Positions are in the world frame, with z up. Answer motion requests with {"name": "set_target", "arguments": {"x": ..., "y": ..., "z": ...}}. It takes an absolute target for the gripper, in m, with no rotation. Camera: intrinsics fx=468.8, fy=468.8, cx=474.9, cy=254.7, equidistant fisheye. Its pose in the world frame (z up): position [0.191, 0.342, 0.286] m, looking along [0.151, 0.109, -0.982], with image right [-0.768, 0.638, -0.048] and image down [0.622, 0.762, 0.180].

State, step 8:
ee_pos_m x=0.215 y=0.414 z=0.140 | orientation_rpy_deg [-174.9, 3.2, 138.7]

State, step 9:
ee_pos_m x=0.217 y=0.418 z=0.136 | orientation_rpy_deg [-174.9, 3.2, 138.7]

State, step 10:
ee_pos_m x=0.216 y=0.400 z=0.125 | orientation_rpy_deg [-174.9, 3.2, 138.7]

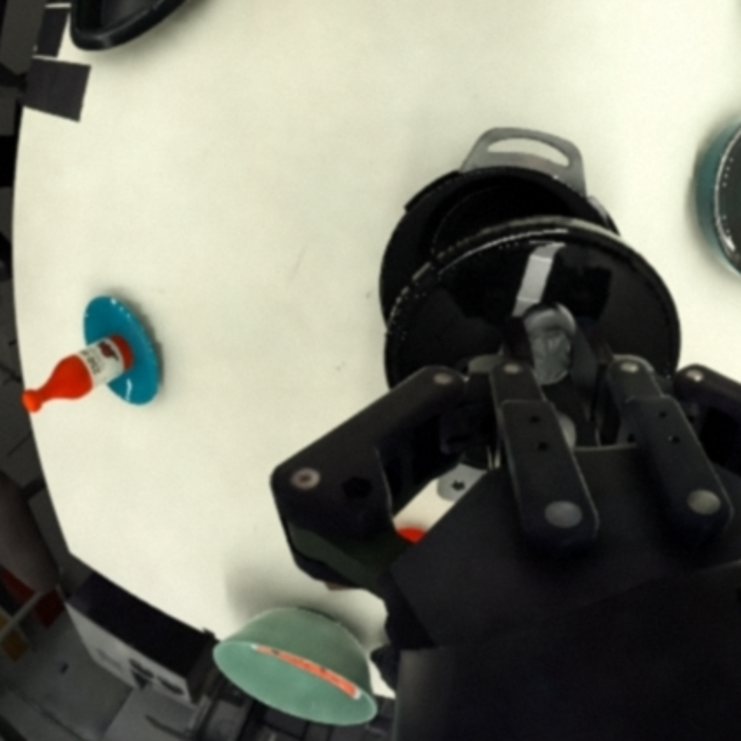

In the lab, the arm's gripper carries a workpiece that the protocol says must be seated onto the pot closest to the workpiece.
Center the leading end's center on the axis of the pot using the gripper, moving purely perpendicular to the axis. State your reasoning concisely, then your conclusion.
Now at x=0.216 y=0.400 z=0.125
Move by x=-0.004 y=-0.025 z=0.000
x: 0.216 - 0.004 = 0.212
y: 0.400 - 0.025 = 0.375
z: 0.125 + 0.000 = 0.125
Answer: {"name": "set_target", "arguments": {"x": 0.212, "y": 0.375, "z": 0.125}}
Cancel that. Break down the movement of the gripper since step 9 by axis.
x=-0.001 y=-0.018 z=-0.011
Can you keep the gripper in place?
{"name": "set_target", "arguments": {"x": 0.216, "y": 0.400, "z": 0.125}}
